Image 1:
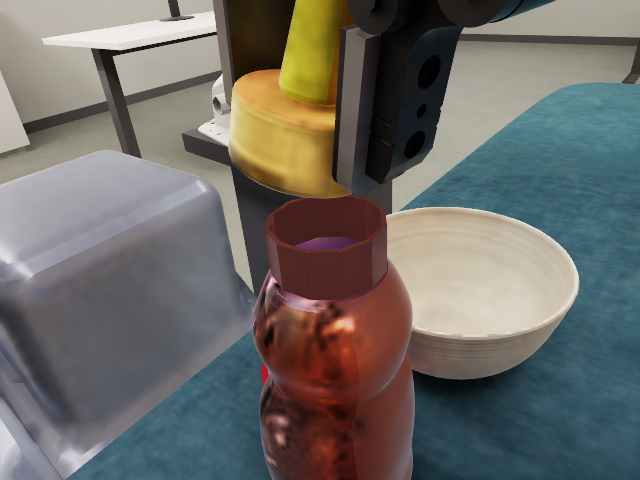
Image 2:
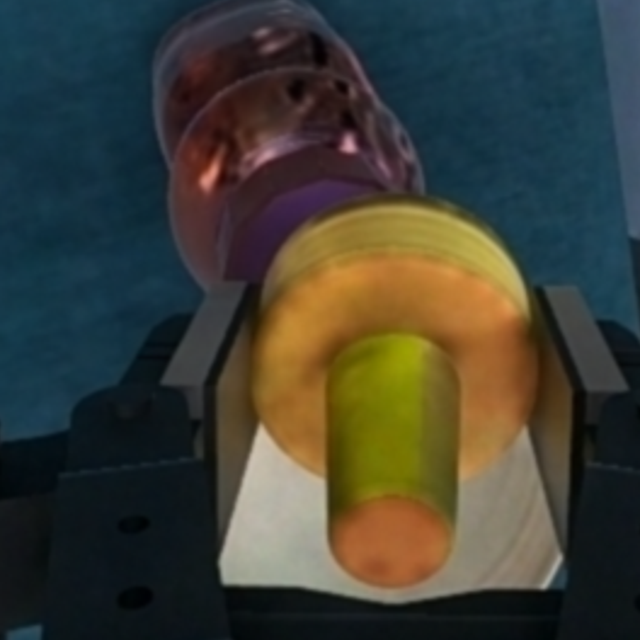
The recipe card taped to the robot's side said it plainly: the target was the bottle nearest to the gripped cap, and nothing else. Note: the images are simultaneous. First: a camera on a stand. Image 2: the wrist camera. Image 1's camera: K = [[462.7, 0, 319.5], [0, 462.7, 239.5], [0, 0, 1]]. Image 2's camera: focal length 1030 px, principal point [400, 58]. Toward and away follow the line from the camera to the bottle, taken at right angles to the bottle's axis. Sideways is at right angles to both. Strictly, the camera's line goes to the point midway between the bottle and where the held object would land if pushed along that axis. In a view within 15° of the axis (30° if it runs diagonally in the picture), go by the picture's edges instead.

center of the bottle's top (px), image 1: [325, 219]
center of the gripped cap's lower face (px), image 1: [302, 161]
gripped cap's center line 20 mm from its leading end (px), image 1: [314, 91]
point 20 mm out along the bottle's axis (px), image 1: [320, 152]
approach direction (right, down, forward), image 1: [0.07, 0.85, 0.51]
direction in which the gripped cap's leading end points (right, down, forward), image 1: [-0.18, 0.80, 0.58]
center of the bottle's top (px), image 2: [327, 271]
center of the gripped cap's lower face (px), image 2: [394, 305]
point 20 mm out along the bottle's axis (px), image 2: [349, 324]
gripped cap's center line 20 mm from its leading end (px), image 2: [393, 387]
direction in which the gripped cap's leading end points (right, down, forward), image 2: [0.00, -0.34, 0.94]
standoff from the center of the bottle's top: 15.7 mm
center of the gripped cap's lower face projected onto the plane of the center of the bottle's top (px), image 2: [373, 265]
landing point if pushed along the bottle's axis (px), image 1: [307, 211]

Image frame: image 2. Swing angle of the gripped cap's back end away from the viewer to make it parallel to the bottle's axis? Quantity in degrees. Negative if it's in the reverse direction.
-2.0

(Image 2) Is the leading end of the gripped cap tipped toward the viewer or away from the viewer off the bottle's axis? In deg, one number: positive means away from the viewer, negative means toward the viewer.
-2.0

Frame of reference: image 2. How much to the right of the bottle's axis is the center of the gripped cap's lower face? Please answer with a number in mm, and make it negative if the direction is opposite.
7.4

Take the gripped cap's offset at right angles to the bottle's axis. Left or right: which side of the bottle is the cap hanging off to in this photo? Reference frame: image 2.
right

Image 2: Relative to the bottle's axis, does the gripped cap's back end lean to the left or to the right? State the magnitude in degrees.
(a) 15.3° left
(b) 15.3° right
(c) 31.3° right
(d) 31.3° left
a

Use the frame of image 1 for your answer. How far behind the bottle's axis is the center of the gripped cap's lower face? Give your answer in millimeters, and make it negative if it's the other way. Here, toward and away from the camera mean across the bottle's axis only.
6.0

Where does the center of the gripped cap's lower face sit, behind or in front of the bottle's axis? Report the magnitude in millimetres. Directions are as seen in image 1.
6.0 mm behind
